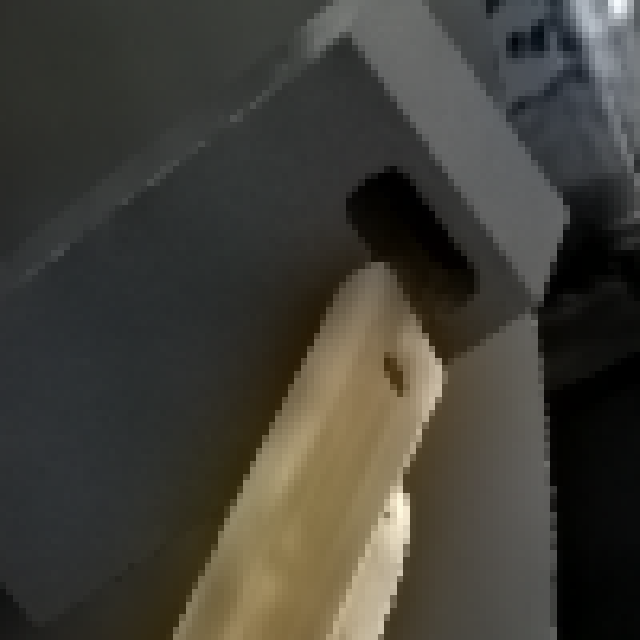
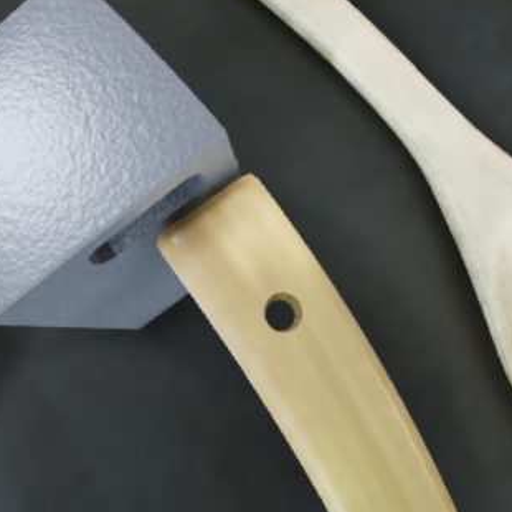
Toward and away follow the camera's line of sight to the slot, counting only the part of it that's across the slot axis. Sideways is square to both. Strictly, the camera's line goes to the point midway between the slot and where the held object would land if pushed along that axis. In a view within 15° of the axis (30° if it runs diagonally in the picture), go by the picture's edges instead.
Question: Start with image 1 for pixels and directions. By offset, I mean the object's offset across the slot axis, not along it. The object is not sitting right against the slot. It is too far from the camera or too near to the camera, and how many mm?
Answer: Too far from the camera, by 10.4 mm.
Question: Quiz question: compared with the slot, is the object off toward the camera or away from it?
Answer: Away from it
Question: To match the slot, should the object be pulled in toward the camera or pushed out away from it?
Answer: Pulled in
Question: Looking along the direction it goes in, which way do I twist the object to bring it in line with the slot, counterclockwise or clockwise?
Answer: Twist it 9° counterclockwise.
